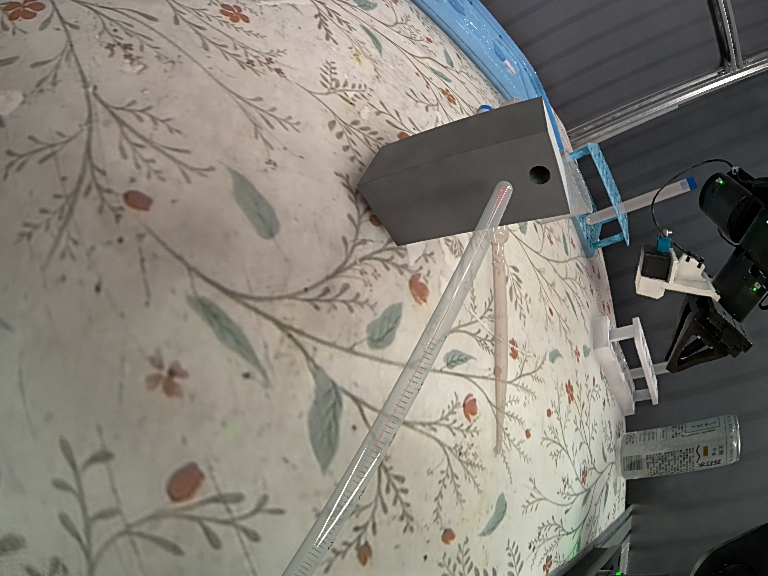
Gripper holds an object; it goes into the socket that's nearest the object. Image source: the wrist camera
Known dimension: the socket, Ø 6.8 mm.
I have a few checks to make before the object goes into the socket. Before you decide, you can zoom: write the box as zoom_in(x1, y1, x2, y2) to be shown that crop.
zoom_in(430, 140, 560, 270)
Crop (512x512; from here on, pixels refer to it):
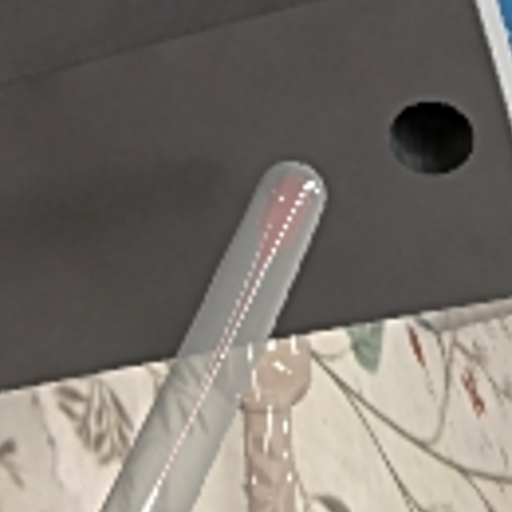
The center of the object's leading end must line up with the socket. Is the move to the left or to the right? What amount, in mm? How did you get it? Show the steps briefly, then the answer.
Leading end at [300, 175], socket at [431, 138]
Gap along the axis ≈ 3.3 mm
Pushed straight in, it lands at [302, 152]
Its miss has a component of 129.5 px to the left
Scale that way ≈ 12.54 px/mm
Offset = 129.5 / 12.54 = 10.3 mm
Answer: 10.3 mm right
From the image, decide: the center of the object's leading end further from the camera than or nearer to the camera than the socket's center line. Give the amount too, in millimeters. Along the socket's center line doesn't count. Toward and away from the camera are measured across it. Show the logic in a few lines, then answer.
Leading end at [300, 175], socket at [431, 138]
Gap along the axis ≈ 3.3 mm
Pushed straight in, it lands at [302, 152]
Its miss has a component of 19.8 px further from the camera
Scale that way ≈ 10.71 px/mm
Offset = 19.8 / 10.71 = 1.8 mm
Answer: 1.8 mm further
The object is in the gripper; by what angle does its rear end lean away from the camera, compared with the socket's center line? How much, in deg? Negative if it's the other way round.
6
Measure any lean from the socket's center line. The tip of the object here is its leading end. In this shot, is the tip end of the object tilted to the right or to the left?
It's tilted to the right.
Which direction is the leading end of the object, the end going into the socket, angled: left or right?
right
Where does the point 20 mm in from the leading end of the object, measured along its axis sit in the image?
[221, 351]
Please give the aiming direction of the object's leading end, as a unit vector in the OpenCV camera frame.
[0.48, -0.78, 0.41]
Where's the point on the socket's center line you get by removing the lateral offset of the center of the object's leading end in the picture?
[432, 161]
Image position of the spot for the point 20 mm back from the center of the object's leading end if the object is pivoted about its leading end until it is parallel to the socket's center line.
[285, 338]
